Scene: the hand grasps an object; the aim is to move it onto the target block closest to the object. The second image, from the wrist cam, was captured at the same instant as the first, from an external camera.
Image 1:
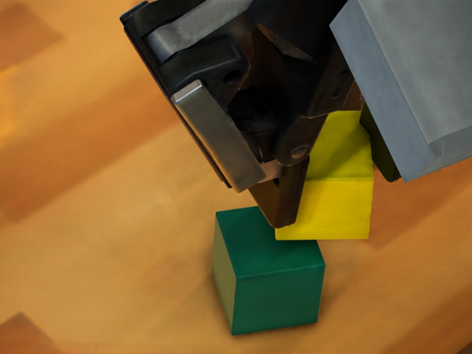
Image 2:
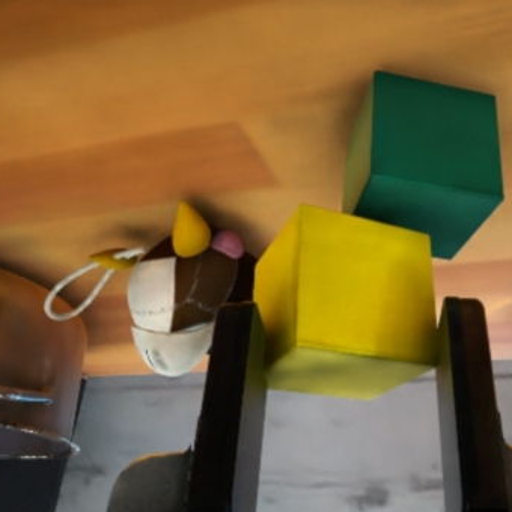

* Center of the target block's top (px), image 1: (270, 237)
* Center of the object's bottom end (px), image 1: (319, 205)
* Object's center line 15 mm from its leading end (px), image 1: (321, 174)
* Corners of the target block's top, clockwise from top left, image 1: (214, 210), (302, 198), (326, 265), (236, 278)
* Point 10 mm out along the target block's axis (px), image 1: (272, 216)
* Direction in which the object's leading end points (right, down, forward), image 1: [-0.01, 0.67, 0.74]
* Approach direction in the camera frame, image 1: [-0.06, 0.69, 0.72]
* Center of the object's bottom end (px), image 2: (338, 249)
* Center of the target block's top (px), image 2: (415, 223)
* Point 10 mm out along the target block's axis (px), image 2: (416, 262)
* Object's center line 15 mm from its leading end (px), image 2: (338, 312)
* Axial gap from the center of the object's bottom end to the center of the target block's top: 8 mm
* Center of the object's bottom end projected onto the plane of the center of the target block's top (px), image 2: (340, 219)
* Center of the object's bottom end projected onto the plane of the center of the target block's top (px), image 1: (317, 222)

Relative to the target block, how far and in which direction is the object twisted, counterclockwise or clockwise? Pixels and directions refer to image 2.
It's twisted 12° clockwise.

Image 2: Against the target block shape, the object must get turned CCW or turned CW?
CCW

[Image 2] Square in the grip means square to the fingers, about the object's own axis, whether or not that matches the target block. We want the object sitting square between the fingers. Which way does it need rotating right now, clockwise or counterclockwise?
It needs rotating counterclockwise, by 27°.

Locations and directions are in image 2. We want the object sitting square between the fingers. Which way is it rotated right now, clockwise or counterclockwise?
Right now it's rotated clockwise, by 27°.

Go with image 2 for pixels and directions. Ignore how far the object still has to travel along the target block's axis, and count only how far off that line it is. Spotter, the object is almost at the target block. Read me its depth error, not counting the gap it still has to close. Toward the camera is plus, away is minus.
+1 mm

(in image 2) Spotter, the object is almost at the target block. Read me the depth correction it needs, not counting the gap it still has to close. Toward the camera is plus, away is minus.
-1 mm

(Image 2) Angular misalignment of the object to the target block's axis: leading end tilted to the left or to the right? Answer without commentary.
Left

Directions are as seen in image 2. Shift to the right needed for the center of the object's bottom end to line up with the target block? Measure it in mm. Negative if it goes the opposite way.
17

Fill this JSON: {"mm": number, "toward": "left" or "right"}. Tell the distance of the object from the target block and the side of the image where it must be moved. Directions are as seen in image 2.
{"mm": 17, "toward": "right"}

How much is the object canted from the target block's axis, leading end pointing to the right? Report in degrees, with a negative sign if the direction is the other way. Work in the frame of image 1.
3

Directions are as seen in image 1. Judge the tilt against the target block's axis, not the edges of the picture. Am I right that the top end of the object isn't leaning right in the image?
Yes
